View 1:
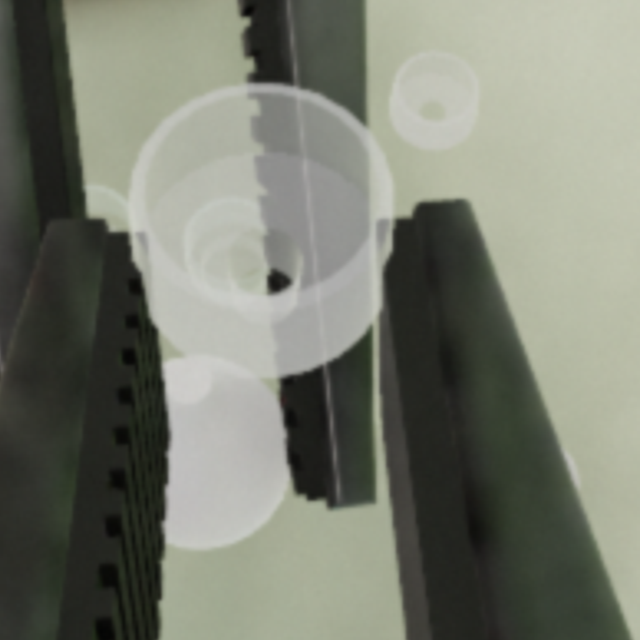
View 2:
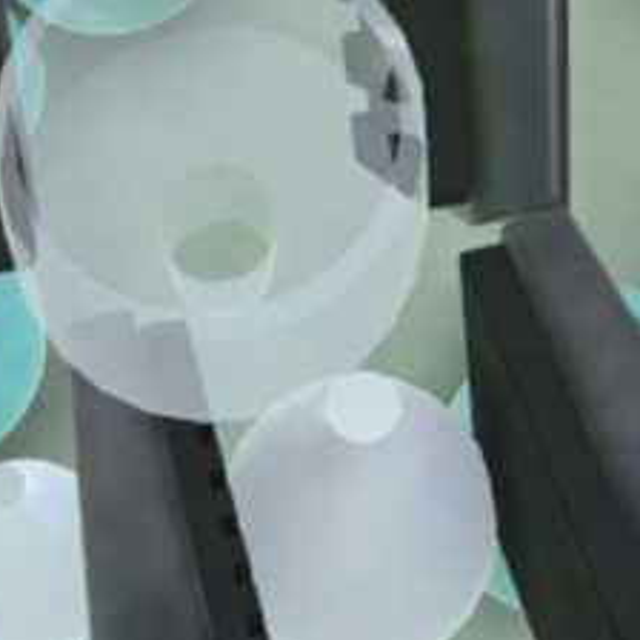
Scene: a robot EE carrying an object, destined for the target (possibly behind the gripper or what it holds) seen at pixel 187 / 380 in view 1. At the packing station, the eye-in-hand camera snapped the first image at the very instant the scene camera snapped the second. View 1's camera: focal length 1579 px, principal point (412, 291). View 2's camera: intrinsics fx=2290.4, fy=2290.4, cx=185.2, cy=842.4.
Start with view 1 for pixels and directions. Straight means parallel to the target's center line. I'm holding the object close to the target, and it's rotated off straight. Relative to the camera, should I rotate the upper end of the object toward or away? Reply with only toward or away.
toward

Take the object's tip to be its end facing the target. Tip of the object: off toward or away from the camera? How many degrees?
Toward, 4°

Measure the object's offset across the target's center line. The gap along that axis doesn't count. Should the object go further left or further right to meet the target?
left
